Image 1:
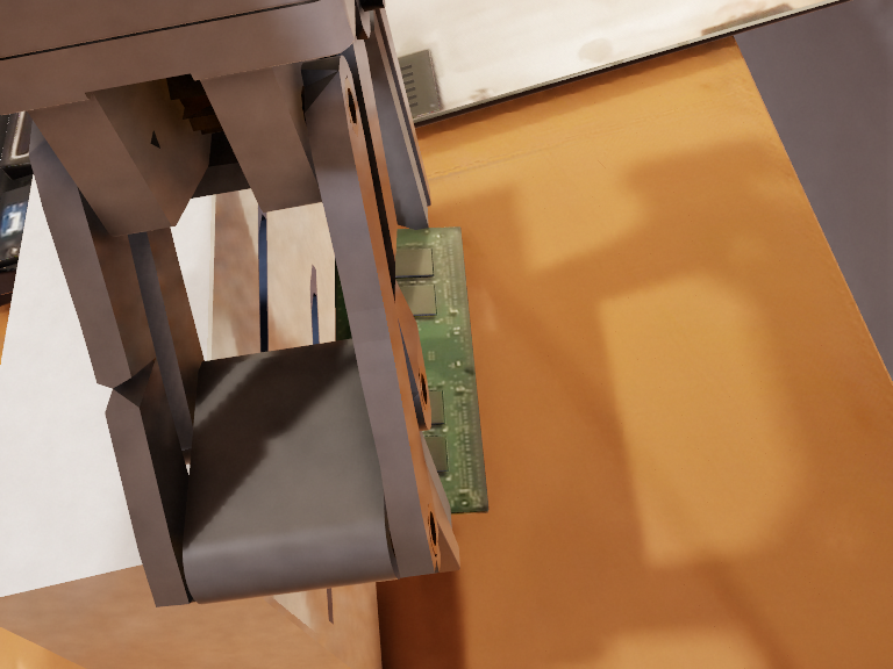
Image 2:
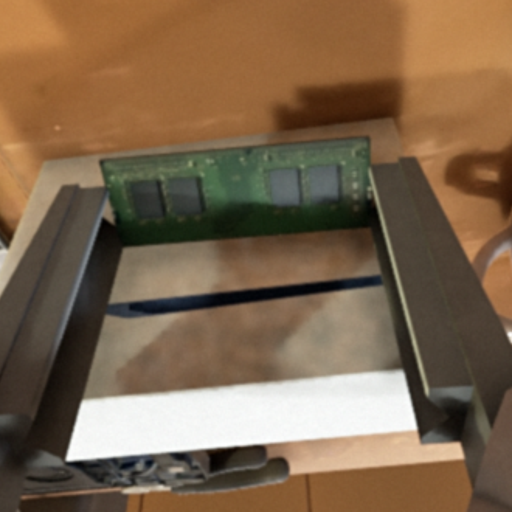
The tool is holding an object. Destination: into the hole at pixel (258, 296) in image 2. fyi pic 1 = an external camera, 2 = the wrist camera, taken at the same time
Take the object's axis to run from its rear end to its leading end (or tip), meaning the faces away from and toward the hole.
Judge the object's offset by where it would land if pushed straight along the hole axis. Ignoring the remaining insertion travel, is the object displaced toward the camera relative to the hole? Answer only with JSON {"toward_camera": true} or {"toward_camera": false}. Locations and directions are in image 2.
{"toward_camera": false}

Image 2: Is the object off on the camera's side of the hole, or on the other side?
the other side

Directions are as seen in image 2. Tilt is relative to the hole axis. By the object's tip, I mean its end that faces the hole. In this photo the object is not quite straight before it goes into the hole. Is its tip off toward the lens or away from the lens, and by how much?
Toward the lens, 16°
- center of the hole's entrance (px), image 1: x=263, y=350
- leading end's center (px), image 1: x=335, y=361
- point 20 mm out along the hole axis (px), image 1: x=359, y=325
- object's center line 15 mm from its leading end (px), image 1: x=408, y=358
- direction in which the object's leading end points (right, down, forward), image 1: [-1.00, 0.04, -0.06]
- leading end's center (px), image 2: x=245, y=237
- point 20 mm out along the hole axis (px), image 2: x=246, y=256
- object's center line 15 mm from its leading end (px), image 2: x=239, y=192
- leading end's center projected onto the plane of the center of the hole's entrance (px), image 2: x=251, y=257
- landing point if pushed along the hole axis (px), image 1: x=287, y=374
